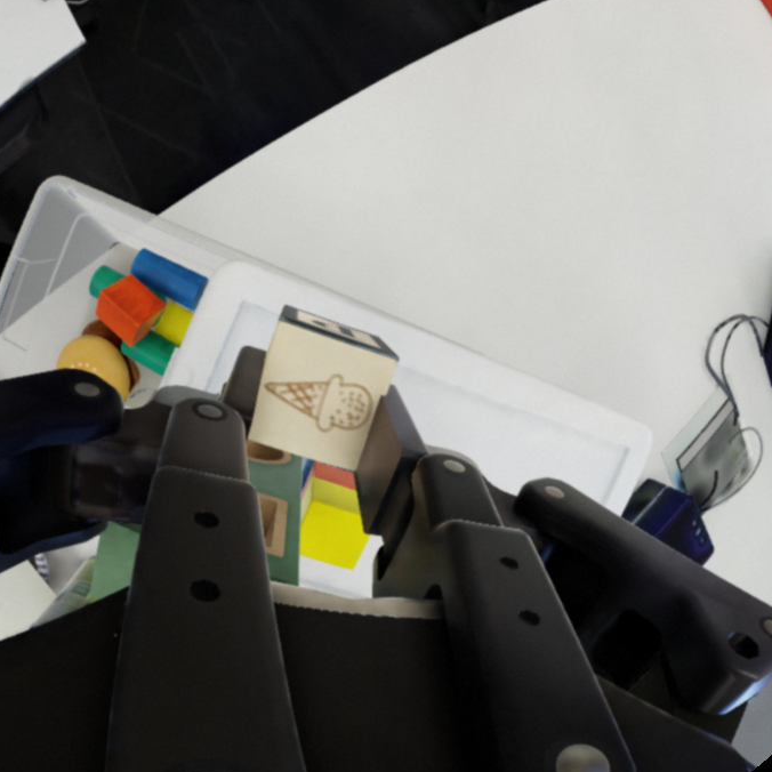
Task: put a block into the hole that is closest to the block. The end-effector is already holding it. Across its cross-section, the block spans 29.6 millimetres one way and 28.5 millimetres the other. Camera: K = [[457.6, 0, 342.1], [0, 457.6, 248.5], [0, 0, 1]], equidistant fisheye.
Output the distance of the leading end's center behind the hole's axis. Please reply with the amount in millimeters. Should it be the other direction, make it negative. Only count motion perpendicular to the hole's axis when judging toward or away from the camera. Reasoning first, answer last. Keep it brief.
Leading end at [297, 435], hole at [221, 505]
Gap along the axis ≈ 28.6 mm
Pushed straight in, it lands at [267, 524]
Its miss has a component of 3.2 px toward the viewer
Scale that way ≈ 1.52 px/mm
Offset = 3.2 / 1.52 = 2.1 mm
Answer: -2.1
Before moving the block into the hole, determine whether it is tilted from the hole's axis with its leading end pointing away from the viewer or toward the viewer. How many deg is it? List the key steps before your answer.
If it were straight, the block would be seen about 75° from end-on
It's seen about 69° from end-on
Its rear end leans 75 - 69 = 6° toward the viewer, so its leading end points away from the viewer
Answer: Away, 6°
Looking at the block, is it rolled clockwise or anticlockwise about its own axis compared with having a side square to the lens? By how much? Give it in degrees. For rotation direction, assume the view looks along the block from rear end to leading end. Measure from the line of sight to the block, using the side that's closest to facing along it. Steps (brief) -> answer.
Across its leading end, its midline runs from [245, 417] to [349, 450]
Square to the camera, that would run from [246, 415] to [350, 453]
So it's rolled about 7° anticlockwise
Answer: Anticlockwise, 7°
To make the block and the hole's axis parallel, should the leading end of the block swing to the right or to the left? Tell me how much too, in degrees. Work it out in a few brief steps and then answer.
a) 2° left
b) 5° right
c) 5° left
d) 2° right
Leading end at [297, 435]
30 mm back along its center line: [336, 331]
If it were straight, that would be at [332, 329]
The difference has a component of 3.2 px to the right
At about 3.86 px/mm, that's 3.2 / 3.86 = 0.8 mm
Its rear end leans asin(0.8 / 30) = 2° that way, so its leading end points to the left
Answer: d
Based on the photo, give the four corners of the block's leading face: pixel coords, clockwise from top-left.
[251, 401], [345, 432], [355, 473], [238, 437]
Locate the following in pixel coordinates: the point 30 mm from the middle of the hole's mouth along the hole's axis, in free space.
[250, 412]
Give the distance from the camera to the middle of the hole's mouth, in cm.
13.7 cm
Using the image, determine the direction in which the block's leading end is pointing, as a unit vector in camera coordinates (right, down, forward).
[-0.34, 0.94, -0.05]
